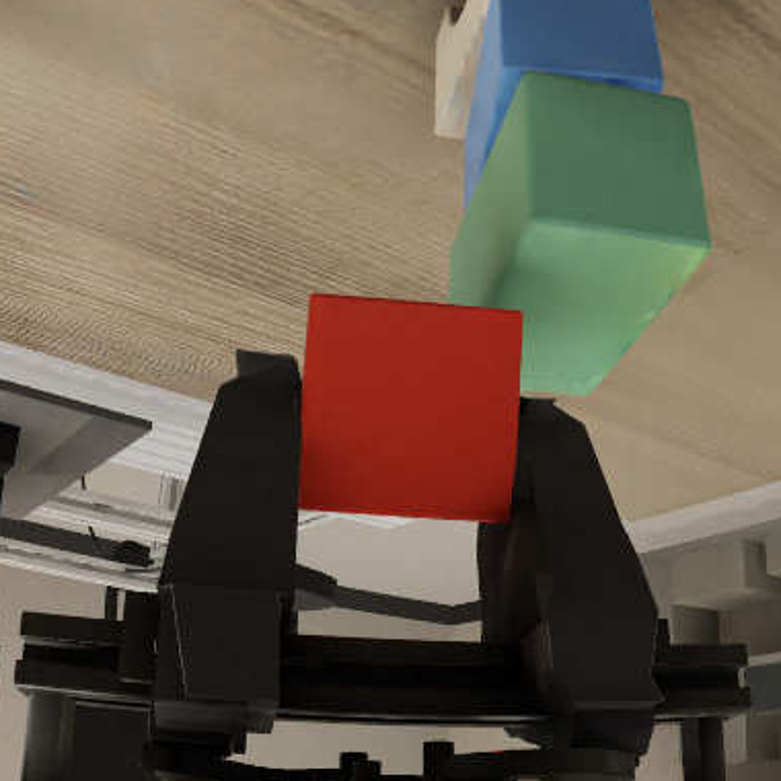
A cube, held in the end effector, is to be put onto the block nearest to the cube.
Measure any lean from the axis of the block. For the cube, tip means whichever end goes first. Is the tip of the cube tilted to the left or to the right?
The tip is tilted to the right.

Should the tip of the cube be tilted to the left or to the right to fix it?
The tip should be tilted to the left.

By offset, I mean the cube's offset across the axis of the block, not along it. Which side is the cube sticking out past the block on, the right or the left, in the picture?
left

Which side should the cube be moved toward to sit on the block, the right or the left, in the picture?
right

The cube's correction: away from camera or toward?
Away from the camera.

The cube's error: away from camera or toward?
Toward the camera.

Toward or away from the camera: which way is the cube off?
Toward the camera

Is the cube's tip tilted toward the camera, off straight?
Yes.
